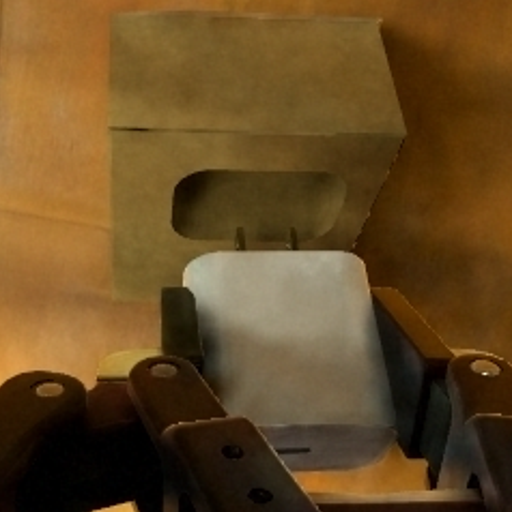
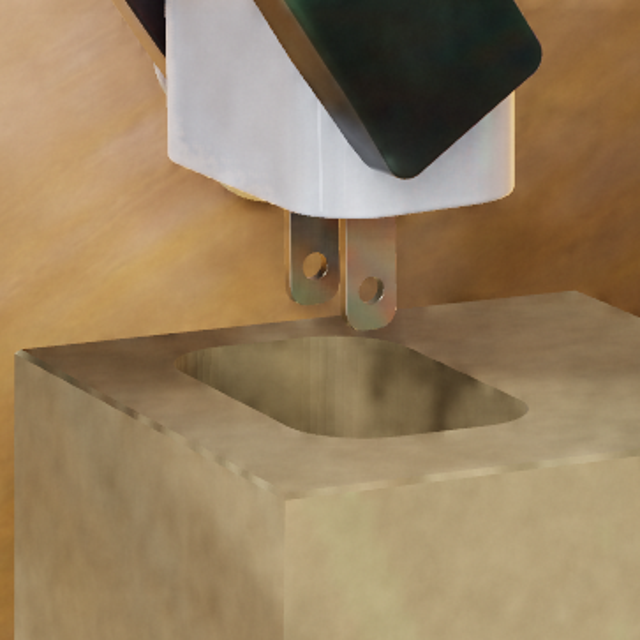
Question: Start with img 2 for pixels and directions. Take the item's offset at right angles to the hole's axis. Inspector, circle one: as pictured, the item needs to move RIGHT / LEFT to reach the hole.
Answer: Right
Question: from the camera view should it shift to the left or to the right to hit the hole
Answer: to the right
